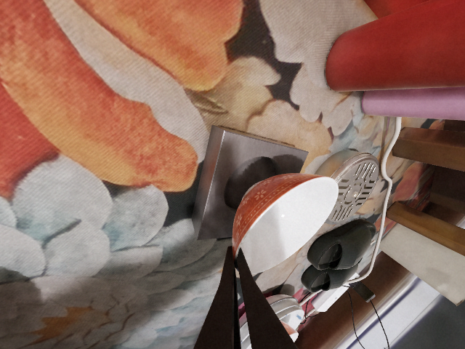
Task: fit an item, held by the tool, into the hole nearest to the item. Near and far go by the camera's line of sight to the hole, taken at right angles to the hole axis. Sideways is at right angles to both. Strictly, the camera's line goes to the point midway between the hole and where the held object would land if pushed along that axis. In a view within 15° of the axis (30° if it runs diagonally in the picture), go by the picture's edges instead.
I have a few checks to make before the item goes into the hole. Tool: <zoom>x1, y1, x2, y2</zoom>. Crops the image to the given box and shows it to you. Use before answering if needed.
<zoom>190, 120, 320, 250</zoom>
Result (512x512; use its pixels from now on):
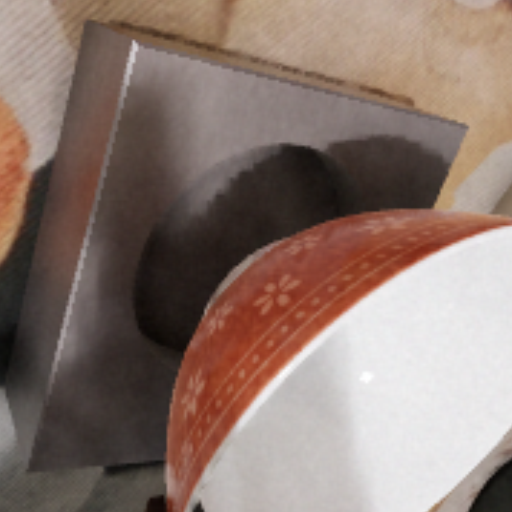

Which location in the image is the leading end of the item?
(270, 304)

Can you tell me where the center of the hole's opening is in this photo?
(258, 271)

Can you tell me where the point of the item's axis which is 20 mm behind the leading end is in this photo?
(316, 352)

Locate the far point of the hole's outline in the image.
(321, 331)

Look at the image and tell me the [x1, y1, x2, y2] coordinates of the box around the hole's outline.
[133, 144, 367, 380]

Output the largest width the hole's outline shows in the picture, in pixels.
266 px

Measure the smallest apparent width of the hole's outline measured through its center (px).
198 px

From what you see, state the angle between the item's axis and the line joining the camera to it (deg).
56°

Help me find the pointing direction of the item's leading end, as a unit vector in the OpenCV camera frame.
[-0.46, -0.51, 0.73]

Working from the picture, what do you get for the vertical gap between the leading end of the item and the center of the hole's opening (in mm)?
4.6 mm

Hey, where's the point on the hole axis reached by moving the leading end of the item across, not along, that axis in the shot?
(267, 279)

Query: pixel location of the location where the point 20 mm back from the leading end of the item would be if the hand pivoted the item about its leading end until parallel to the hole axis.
(313, 345)

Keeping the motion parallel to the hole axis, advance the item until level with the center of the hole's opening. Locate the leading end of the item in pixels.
(262, 295)

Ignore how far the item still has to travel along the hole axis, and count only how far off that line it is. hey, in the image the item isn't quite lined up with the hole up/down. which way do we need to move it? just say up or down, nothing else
up

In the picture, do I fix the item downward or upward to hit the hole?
Fix it upward in the picture.

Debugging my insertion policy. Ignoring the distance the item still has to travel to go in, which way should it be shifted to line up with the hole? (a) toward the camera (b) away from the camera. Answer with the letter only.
a

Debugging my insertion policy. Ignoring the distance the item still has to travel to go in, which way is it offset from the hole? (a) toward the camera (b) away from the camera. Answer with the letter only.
b

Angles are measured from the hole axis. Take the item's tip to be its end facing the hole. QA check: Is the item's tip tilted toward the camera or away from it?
The tip is tilted 9° toward the camera.

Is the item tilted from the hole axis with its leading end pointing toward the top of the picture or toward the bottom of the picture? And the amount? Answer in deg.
Up, 2°
